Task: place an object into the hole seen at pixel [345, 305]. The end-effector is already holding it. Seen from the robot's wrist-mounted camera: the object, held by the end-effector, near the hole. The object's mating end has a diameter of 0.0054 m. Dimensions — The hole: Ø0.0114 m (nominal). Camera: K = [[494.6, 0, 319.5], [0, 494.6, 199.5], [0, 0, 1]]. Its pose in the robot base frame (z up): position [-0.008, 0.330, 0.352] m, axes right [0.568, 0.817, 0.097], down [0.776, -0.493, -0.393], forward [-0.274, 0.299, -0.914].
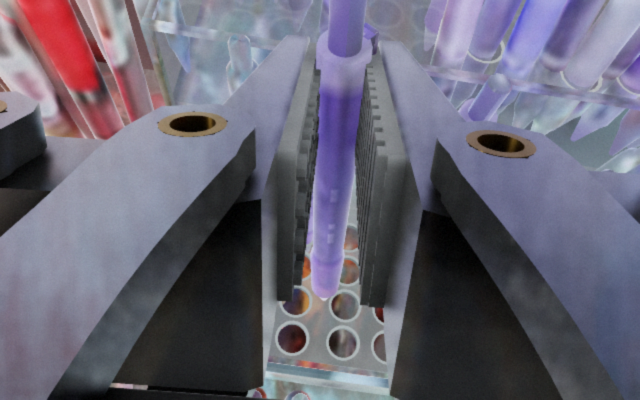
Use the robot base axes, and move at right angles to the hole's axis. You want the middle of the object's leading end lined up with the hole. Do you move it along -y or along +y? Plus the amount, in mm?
+y, 7 mm
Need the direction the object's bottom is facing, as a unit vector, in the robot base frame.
[0.15, -0.01, -0.99]
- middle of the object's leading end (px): x=323, y=299
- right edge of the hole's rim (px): x=358, y=305
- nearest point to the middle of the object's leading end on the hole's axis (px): x=346, y=303
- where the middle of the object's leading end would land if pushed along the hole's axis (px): x=322, y=301
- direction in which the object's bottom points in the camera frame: [-0.02, 0.51, 0.86]
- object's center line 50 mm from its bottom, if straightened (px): x=340, y=265
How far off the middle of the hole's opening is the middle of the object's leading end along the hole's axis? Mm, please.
Hard to tell when looking along the axis: about 0 to 14 mm. A side view would help.
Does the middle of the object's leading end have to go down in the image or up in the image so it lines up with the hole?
down
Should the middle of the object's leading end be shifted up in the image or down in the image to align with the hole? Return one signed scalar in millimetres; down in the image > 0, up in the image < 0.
+2
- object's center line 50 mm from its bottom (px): x=328, y=246
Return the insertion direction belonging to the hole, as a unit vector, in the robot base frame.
[0.00, 0.00, -1.00]
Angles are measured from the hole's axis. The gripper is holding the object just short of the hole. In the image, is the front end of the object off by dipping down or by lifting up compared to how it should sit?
down
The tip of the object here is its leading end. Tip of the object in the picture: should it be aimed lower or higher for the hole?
higher
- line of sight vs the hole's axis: 14°
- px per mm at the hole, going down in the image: 2.4
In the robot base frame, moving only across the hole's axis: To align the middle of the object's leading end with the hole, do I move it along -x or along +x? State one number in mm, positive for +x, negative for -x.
+7
